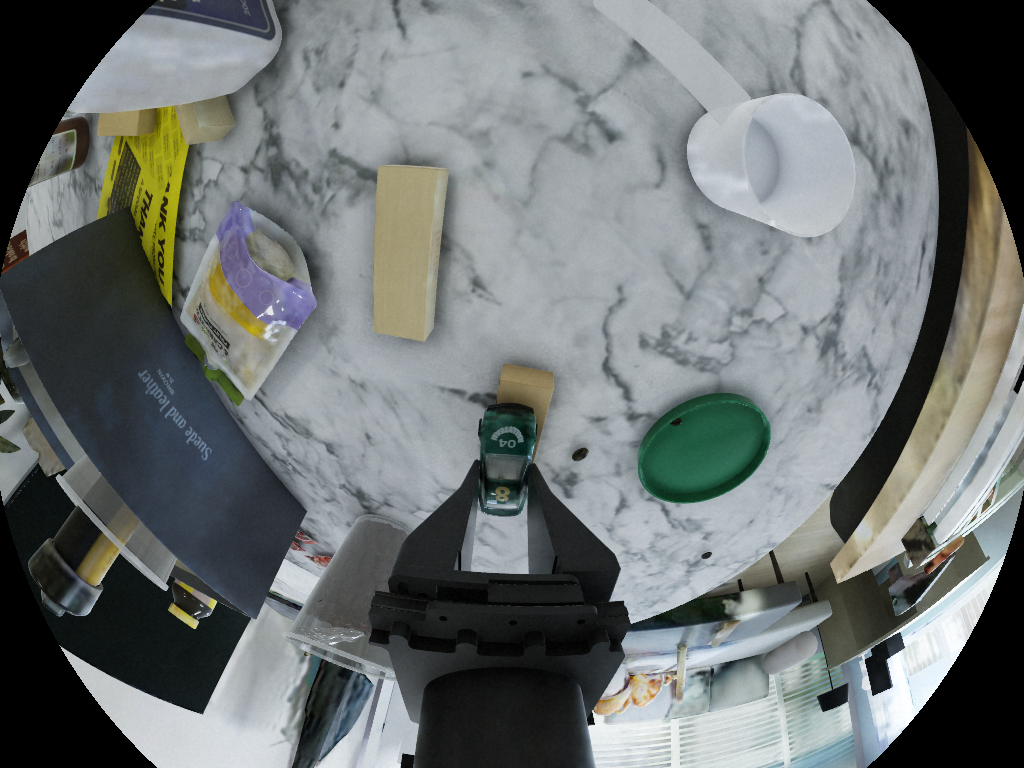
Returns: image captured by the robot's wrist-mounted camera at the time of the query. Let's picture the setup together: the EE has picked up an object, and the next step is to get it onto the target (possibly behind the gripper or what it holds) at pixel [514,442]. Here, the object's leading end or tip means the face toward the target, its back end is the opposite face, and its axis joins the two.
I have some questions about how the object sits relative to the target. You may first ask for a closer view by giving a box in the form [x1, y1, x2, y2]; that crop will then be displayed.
[420, 290, 660, 530]
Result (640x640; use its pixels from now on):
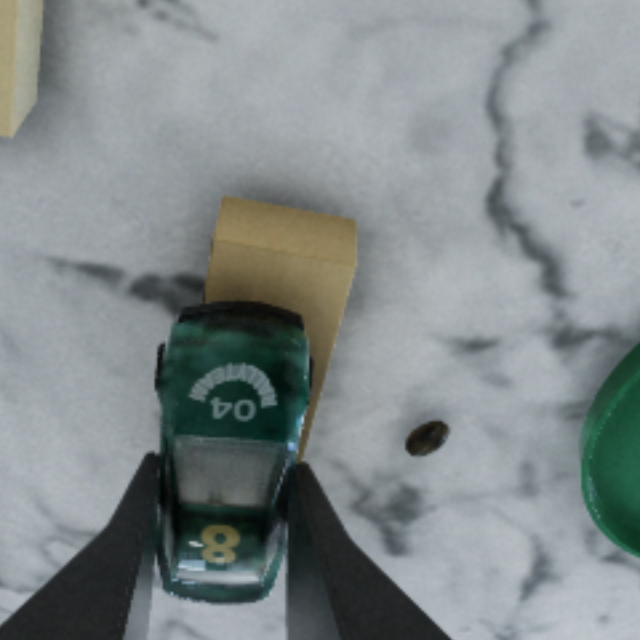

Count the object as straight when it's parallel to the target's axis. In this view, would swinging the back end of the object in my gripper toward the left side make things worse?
No

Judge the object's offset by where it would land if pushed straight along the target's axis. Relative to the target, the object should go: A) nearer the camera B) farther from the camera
A

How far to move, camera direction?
4.1 mm toward the camera.

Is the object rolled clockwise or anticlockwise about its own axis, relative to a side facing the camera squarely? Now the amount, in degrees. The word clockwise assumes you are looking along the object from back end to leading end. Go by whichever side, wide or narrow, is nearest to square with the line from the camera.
3° clockwise

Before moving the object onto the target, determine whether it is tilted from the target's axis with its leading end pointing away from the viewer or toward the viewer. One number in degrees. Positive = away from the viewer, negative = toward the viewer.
3

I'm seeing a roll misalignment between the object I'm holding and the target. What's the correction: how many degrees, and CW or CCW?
4° CW

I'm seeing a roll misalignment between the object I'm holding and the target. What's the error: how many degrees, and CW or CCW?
4° CCW

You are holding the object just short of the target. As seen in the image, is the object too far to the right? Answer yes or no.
No

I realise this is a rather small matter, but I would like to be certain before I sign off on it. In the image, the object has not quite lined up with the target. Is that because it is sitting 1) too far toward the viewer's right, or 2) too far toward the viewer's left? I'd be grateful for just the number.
2

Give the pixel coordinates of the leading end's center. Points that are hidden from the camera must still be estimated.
(227, 430)

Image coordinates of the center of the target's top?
(251, 405)

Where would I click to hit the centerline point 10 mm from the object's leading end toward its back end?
(226, 466)

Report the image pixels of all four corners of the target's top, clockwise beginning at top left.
(210, 236), (359, 263), (283, 533), (168, 513)

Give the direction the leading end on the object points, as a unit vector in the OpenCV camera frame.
[-0.01, -0.54, 0.84]

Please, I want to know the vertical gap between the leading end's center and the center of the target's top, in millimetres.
3.6

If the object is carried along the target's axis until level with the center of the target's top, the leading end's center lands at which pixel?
(229, 417)

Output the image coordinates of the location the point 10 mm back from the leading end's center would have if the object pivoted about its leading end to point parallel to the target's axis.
(220, 468)
